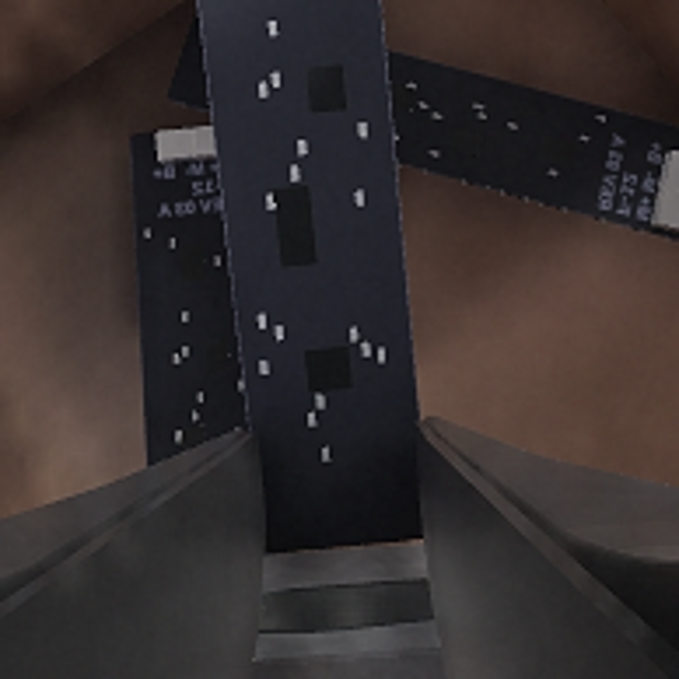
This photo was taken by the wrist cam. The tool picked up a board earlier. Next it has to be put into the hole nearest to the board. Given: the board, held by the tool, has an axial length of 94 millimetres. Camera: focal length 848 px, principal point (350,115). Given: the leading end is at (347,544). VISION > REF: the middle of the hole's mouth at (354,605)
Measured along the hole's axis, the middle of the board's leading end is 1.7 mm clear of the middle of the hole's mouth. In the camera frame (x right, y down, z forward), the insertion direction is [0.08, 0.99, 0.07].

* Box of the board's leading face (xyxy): [263, 534, 431, 554]
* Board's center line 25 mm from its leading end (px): (326,342)
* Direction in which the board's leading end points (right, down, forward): [0.10, 0.99, 0.13]
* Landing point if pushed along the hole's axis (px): (348,558)
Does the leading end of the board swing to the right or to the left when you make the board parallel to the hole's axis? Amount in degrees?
1° left
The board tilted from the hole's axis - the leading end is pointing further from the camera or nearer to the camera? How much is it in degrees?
3° further
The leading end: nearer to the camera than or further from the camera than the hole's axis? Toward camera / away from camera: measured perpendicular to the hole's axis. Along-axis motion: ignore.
Further
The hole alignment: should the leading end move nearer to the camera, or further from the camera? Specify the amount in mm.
8.7 mm nearer
